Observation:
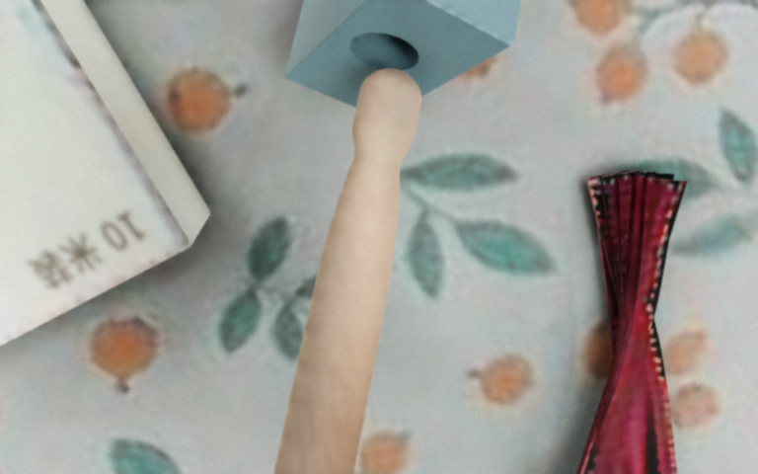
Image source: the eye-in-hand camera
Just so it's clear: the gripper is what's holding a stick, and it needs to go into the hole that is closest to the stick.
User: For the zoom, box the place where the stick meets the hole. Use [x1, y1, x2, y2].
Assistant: [170, 0, 520, 350]
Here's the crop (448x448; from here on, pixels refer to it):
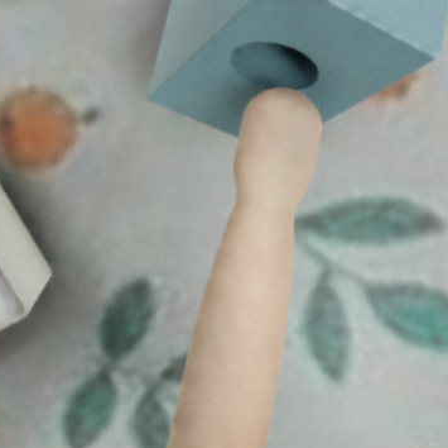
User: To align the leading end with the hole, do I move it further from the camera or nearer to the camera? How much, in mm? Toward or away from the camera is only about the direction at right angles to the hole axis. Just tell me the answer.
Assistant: nearer, 2.3 mm
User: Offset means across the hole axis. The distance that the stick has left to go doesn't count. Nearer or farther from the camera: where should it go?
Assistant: nearer
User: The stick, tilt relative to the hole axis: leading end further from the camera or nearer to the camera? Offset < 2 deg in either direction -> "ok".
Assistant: nearer
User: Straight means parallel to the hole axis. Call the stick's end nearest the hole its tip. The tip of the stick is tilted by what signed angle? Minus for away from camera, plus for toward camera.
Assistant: +2.8°
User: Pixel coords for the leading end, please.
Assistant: (288,91)
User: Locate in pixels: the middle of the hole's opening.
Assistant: (274,67)
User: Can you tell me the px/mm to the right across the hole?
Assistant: 5.5
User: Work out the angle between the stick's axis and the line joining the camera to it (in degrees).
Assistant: 65.2 deg
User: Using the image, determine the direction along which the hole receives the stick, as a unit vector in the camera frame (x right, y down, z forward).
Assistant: [0.19, -0.95, 0.23]
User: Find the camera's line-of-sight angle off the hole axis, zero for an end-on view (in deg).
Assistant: 61.0 deg
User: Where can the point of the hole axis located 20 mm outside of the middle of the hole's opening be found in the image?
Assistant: (252,167)
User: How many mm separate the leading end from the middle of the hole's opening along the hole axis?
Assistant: 2.9 mm
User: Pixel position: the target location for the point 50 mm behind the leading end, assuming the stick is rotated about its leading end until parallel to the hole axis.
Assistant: (233,353)
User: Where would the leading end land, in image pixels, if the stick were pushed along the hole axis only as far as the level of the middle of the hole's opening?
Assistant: (291,77)
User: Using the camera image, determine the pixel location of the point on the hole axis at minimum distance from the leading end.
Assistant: (271,81)
